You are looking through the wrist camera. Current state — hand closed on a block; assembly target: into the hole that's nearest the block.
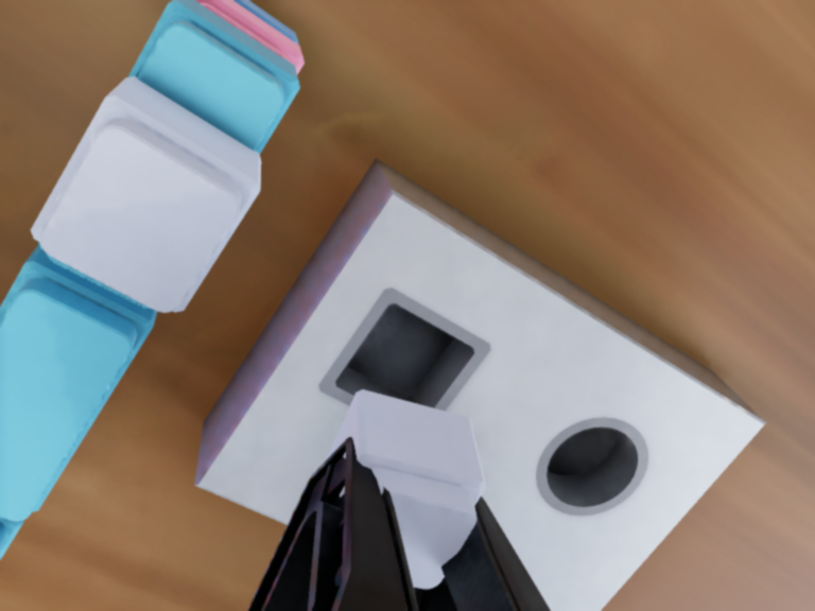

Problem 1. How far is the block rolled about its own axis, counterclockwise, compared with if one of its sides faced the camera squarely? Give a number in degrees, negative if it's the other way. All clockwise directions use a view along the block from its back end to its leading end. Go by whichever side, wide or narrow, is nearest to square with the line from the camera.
-25.8
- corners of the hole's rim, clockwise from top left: (391, 301), (477, 349), (418, 428), (332, 384)
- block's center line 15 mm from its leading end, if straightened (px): (407, 503)
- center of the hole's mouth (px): (405, 367)
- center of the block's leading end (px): (394, 447)

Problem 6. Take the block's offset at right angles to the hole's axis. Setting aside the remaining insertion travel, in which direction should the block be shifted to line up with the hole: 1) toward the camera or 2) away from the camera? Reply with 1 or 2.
2

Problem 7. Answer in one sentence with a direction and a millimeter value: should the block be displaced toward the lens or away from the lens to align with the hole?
It should be displaced 4 mm away from the lens.

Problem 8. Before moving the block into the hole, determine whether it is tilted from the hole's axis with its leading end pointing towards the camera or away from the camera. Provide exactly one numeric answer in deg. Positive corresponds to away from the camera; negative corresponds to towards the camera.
-6.9

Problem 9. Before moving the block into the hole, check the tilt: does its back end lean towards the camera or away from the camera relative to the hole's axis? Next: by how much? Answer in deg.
6.9° away
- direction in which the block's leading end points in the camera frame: [-0.08, -0.52, 0.85]

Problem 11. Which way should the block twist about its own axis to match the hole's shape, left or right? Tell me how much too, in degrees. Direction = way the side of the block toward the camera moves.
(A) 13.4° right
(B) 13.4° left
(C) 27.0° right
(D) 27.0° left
A

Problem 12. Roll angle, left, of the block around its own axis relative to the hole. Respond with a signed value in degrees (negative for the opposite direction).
13.4
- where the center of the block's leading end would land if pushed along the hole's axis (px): (372, 359)
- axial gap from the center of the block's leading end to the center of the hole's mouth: 32 mm
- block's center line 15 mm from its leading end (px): (400, 514)

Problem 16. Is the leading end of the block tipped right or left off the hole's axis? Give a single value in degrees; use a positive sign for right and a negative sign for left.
5.7

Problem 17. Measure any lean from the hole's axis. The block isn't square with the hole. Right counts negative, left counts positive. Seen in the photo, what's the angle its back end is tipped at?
5.7°
